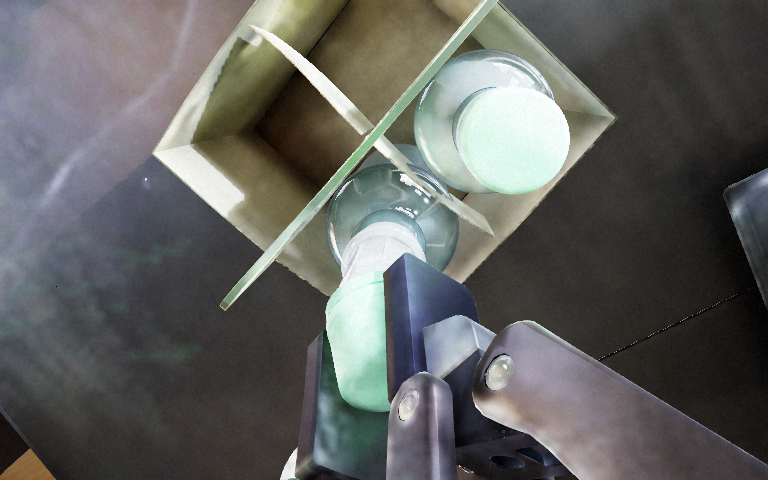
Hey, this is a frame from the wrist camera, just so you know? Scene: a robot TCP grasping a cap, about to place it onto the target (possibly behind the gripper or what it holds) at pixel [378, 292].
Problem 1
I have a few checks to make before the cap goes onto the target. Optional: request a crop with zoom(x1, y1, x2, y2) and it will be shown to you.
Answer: zoom(280, 230, 440, 390)
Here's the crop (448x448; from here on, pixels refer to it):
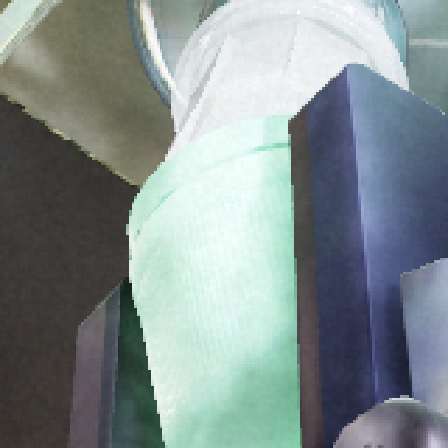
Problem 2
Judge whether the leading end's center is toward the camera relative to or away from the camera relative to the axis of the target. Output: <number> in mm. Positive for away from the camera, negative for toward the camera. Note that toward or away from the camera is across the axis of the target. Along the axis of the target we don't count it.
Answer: 0.3
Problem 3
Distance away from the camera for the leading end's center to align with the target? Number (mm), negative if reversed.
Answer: -0.3
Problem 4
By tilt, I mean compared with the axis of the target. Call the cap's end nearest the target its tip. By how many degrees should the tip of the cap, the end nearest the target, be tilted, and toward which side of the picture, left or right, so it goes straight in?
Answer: 21° to the right
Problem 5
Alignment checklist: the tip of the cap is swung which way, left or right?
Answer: left
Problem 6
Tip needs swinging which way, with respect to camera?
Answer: Away from the camera.
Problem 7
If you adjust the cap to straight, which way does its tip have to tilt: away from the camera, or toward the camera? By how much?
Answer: Away from the camera, 25 degrees
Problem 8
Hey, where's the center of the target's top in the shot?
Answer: (274, 173)
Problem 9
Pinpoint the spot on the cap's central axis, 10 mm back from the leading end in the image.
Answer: (291, 300)
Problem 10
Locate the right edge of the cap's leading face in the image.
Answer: (400, 201)
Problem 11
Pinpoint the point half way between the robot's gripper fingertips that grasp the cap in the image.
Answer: (301, 243)
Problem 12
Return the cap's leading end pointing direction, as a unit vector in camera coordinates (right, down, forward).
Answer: [-0.21, -0.67, 0.71]
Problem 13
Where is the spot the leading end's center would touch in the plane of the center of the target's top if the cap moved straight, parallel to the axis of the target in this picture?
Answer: (274, 177)
